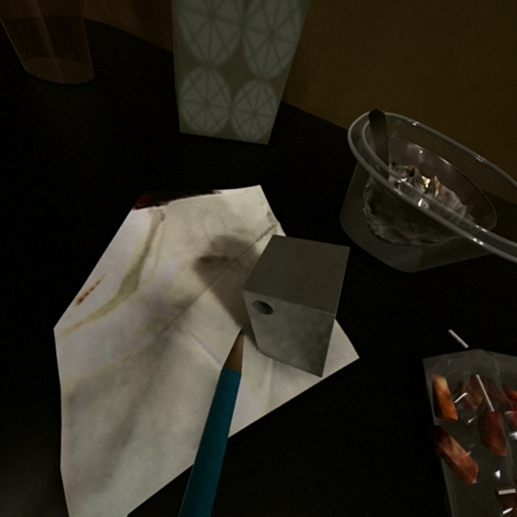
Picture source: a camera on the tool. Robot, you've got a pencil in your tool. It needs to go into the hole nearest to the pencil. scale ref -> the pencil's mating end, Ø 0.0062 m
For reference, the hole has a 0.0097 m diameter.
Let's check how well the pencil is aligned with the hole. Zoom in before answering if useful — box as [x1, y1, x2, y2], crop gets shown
[140, 260, 290, 410]
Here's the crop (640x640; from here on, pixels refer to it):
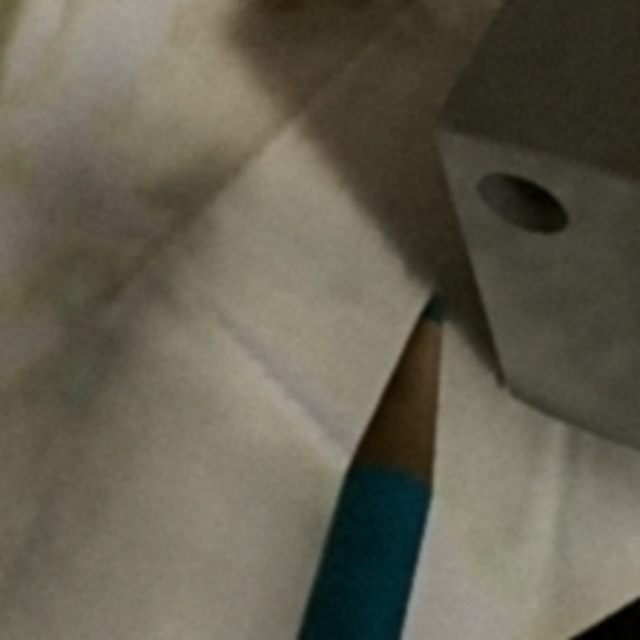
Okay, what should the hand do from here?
Tilt the pencil's tail end 11.1° left and 10.9° farther from the camera, pivoting on its leading end. Move the pencil 0.0040 m right and 0.0014 m closer to the camera. Then slide it straight in.
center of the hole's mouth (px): [522, 204]
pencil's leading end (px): [443, 271]
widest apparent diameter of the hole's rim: 100 px
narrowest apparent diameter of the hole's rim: 47 px
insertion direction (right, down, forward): [0.39, -0.68, 0.62]
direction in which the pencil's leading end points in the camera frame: [0.17, -0.63, 0.76]
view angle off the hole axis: 62.1°
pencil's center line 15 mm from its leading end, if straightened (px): [366, 423]
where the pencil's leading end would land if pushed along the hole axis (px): [483, 191]
